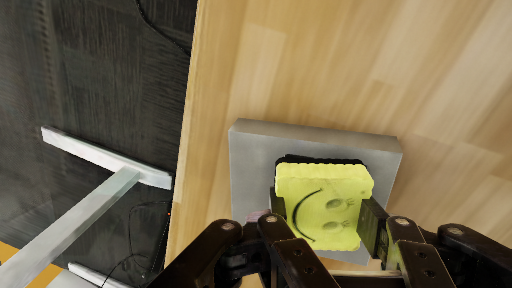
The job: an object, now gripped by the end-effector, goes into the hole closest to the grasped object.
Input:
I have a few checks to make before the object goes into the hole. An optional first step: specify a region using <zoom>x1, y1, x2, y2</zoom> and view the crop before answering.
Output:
<zoom>220, 60, 430, 270</zoom>
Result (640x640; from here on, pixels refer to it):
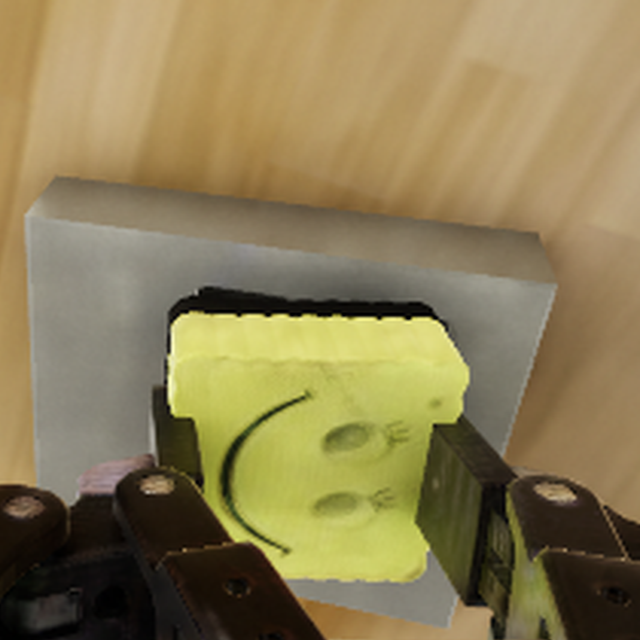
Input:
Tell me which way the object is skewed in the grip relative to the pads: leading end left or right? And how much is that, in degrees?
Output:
0°
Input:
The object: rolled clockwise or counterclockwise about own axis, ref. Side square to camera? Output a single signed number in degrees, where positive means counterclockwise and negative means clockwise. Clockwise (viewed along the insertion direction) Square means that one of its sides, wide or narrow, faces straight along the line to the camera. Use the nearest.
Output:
-18
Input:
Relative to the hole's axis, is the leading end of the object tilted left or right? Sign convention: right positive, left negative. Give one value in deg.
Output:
-13
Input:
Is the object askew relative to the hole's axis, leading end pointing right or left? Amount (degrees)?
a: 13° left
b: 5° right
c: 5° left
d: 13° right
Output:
a
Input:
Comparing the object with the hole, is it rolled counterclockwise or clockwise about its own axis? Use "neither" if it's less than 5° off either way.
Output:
neither
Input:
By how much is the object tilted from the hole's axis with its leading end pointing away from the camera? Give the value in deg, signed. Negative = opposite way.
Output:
3
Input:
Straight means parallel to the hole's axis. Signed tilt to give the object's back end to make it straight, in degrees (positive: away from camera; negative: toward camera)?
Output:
+3°
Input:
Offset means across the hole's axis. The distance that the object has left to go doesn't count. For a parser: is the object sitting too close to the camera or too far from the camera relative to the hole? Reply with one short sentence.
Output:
It is too close to the camera.
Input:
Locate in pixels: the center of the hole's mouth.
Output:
(304, 408)
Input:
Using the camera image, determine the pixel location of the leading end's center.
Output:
(288, 409)
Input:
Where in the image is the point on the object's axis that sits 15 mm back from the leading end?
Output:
(302, 457)
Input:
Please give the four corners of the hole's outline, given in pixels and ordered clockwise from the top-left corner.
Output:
(188, 283), (463, 322), (411, 523), (175, 478)
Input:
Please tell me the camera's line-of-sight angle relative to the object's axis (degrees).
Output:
37°
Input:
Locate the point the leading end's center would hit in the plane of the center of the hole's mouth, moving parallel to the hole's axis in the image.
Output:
(293, 371)
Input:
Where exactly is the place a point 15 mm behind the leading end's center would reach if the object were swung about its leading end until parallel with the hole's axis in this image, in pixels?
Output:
(282, 460)
